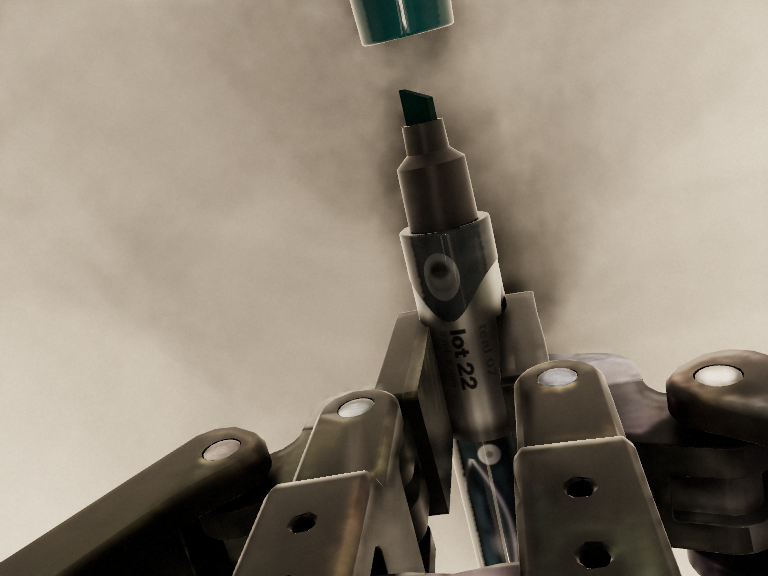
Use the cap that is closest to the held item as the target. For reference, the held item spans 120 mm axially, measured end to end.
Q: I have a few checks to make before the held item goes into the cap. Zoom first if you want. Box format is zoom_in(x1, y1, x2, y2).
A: zoom_in(270, 0, 550, 280)
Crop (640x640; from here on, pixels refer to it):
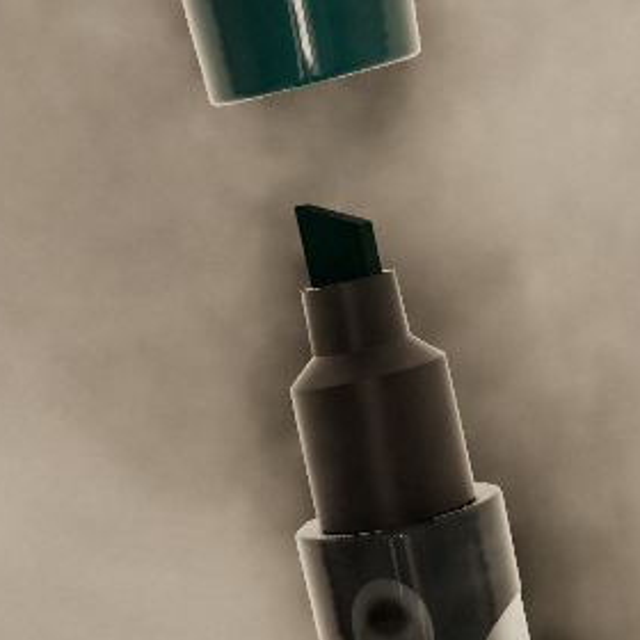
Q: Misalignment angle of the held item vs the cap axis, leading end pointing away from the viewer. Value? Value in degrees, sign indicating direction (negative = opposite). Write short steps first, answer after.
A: Leading end at (319, 200)
30 mm back along its center line: (402, 581)
If it were straight, that would be at (401, 572)
The difference has a component of 11.5 px toward the viewer
At about 3.86 px/mm, that's 11.5 / 3.86 = 3.0 mm
Its tail end leans asin(3.0 / 30) = 6° that way, so its leading end points away from the viewer
So: +6
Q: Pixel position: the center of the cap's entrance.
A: (315, 80)
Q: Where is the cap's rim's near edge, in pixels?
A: (316, 82)
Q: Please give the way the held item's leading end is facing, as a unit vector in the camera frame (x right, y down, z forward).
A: [-0.23, -0.94, -0.24]
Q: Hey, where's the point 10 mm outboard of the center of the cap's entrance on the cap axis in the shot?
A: (344, 212)
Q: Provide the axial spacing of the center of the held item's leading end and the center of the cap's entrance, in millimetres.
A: 8.2 mm
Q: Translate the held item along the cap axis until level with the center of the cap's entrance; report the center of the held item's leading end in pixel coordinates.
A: (294, 87)
